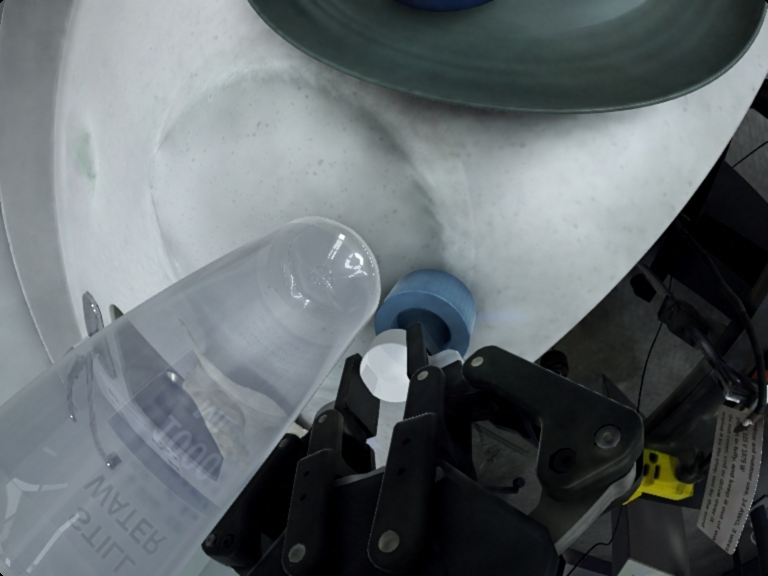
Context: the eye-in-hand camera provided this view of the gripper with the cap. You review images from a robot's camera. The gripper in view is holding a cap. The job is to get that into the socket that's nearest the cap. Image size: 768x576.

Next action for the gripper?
Tilt the cap's tail end 4.8° to the left and 18.1° away from the viewer, pivoting on its leading end. Shift the cap 5 mm to the right and 11 mm toward the viewer. Then guide it straight in.
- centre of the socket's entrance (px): (420, 335)
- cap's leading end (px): (397, 357)
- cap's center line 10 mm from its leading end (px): (395, 366)
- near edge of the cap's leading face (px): (409, 331)
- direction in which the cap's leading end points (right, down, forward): [0.16, -0.20, 0.97]
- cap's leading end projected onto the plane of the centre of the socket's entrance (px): (403, 346)
